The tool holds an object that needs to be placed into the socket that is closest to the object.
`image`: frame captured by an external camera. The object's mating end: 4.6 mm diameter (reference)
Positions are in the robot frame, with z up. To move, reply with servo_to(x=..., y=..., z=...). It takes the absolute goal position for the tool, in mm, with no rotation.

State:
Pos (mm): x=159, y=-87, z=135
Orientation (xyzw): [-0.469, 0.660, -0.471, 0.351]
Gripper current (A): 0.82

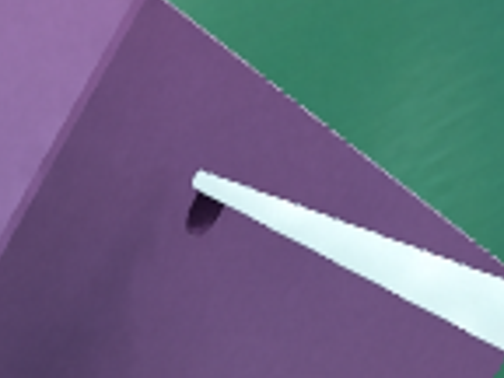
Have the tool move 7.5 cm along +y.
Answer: servo_to(x=159, y=-12, z=135)

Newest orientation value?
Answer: [-0.469, 0.660, -0.471, 0.351]
